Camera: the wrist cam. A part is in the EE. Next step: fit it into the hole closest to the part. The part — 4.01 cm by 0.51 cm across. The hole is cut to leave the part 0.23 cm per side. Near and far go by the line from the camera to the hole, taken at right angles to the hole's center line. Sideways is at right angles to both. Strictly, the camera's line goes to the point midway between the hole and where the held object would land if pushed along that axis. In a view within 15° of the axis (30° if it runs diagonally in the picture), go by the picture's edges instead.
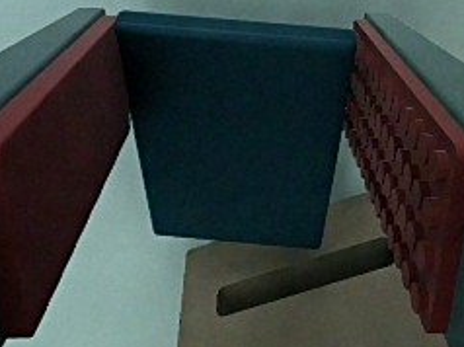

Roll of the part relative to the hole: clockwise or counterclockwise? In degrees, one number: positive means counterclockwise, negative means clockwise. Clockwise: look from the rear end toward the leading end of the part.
-10
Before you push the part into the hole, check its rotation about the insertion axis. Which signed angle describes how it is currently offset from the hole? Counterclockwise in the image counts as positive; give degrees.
-10°
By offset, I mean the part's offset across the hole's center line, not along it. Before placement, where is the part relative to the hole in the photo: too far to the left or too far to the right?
It's too far to the left.
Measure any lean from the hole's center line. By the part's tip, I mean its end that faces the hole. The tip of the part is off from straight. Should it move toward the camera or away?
toward
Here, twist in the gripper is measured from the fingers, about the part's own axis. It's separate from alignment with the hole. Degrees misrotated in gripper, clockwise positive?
+6°
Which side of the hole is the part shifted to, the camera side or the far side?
The far side, 9.5 mm.
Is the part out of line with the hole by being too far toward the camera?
No
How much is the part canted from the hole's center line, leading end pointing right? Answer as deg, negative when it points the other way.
-16
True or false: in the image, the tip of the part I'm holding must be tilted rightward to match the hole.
True
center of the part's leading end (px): [237, 235]
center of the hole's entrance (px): [302, 276]
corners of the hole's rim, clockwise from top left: [217, 288], [388, 234], [397, 263], [216, 318]
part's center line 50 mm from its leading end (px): [236, 80]
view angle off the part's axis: 33 deg
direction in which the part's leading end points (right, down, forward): [-0.04, 0.67, 0.74]
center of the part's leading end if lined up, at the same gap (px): [283, 240]
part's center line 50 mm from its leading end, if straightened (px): [137, 60]
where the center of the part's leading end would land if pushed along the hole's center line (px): [257, 270]
